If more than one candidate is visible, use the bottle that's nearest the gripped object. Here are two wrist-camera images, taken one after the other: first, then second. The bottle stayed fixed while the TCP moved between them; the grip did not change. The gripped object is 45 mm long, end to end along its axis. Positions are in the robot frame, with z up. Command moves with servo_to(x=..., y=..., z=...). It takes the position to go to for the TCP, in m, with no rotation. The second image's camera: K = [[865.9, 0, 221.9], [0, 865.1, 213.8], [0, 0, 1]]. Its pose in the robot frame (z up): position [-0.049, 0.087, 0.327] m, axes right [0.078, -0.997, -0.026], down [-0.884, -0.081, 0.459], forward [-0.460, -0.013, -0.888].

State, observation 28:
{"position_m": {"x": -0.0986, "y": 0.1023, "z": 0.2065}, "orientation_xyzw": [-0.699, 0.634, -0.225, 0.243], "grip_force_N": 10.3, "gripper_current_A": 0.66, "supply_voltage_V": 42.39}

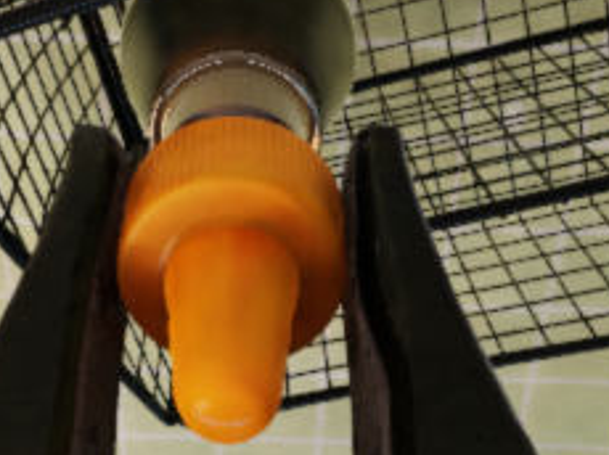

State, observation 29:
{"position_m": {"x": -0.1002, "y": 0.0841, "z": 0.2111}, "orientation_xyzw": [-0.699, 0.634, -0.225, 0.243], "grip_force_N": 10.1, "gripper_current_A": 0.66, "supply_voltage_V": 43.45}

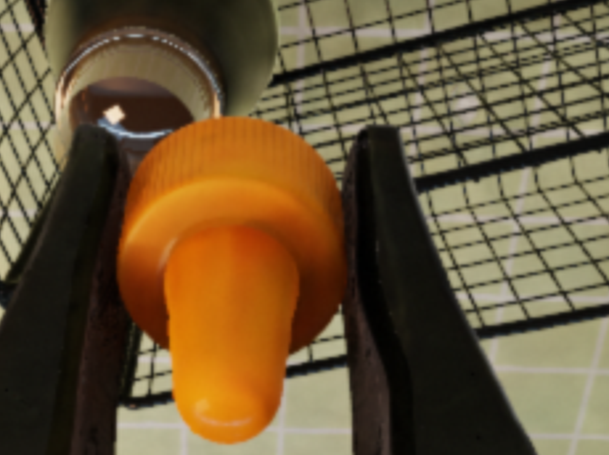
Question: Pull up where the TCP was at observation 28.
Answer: {"x": -0.0986, "y": 0.1023, "z": 0.2065}
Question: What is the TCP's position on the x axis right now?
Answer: -0.1002
